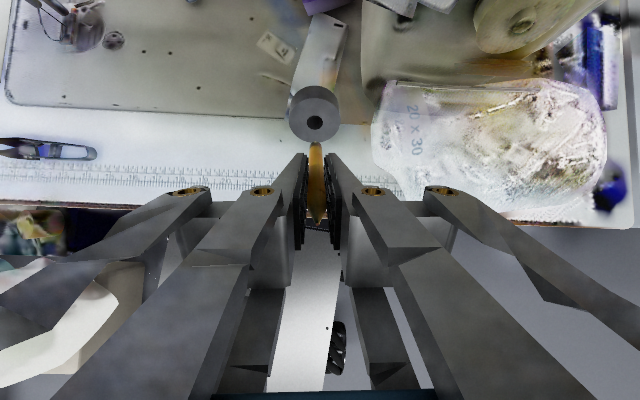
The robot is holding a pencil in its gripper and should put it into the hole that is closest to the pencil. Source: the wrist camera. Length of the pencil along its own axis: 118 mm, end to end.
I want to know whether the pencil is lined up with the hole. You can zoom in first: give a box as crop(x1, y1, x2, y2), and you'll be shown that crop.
crop(260, 110, 370, 220)
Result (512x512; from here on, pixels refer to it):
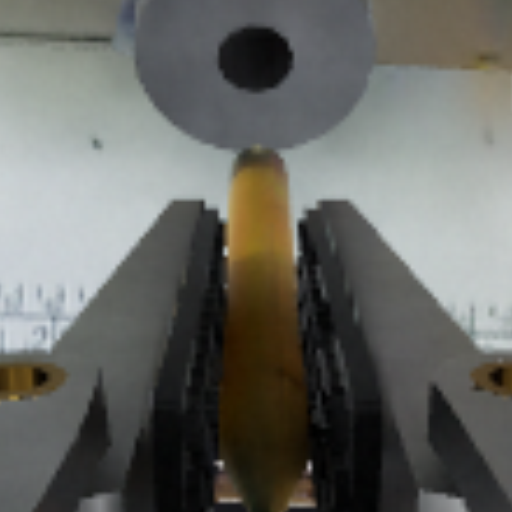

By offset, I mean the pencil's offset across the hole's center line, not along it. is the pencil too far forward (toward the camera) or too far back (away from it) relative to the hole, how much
too far back, 9.1 mm

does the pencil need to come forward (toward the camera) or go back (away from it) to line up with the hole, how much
forward, 9.1 mm

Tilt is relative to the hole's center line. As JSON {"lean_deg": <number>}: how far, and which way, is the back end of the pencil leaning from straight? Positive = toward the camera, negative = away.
{"lean_deg": 26.0}

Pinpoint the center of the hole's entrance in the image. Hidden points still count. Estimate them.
(255, 59)

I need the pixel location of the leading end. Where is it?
(258, 173)

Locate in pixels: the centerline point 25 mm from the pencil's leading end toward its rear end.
(259, 213)

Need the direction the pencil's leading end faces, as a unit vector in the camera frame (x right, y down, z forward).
[-0.03, -0.50, 0.87]

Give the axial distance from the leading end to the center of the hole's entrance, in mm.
23.8

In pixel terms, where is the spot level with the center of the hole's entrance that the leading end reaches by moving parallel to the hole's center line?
(257, 96)

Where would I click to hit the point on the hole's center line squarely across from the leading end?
(256, 137)
